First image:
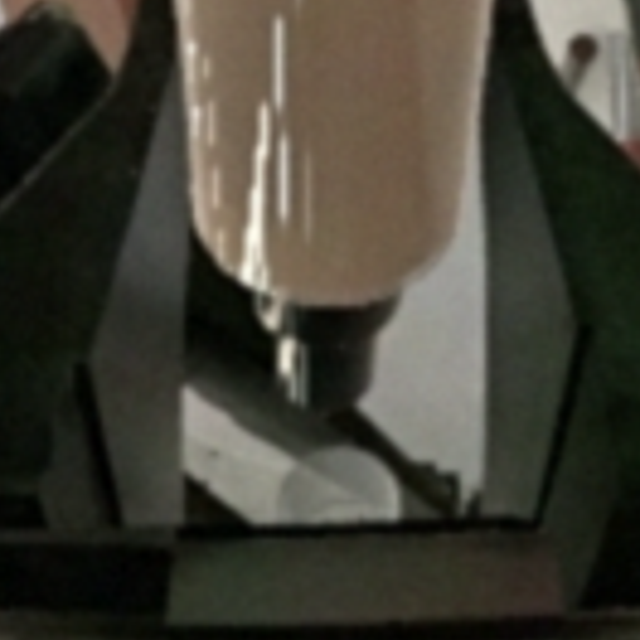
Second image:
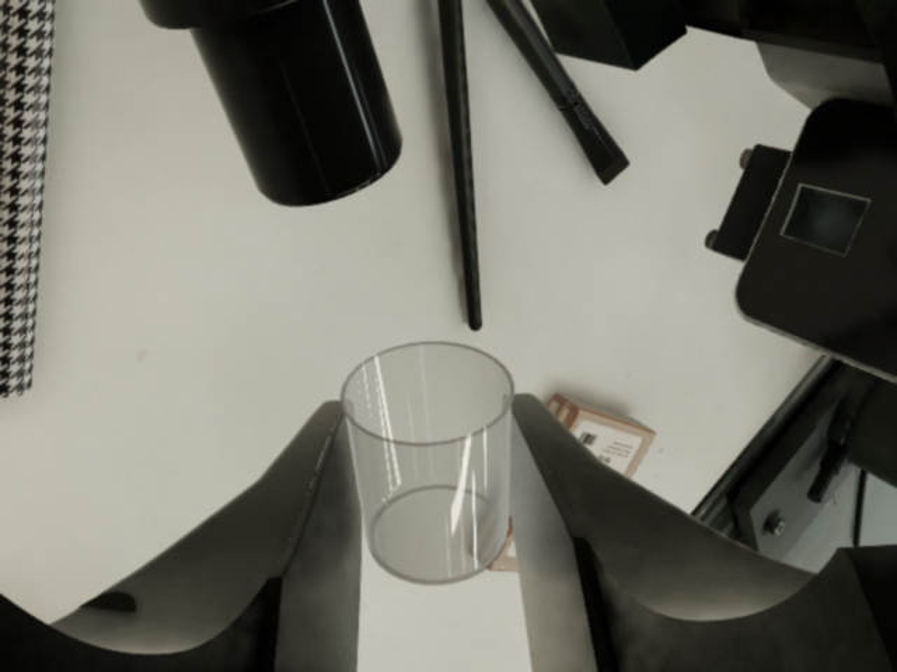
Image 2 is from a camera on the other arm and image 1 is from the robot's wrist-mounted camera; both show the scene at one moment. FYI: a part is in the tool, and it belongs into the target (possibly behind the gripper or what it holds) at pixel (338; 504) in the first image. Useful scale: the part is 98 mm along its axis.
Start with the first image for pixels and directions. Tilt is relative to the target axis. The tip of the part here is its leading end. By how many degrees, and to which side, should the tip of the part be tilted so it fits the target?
6° to the right

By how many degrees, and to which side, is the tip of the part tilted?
6° to the left

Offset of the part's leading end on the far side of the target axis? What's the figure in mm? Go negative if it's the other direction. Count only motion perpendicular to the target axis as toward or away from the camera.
+10.2

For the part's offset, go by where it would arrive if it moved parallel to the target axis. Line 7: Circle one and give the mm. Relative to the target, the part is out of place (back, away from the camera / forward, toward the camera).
Back, away from the camera, 10.2 mm

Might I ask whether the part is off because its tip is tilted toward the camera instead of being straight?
Yes

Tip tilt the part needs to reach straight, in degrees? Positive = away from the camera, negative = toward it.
+11°
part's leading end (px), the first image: (325, 374)
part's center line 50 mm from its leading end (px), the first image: (330, 142)
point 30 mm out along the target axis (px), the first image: (327, 442)
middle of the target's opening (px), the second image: (427, 388)
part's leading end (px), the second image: (333, 170)
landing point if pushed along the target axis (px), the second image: (362, 422)
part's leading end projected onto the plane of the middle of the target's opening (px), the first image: (337, 452)
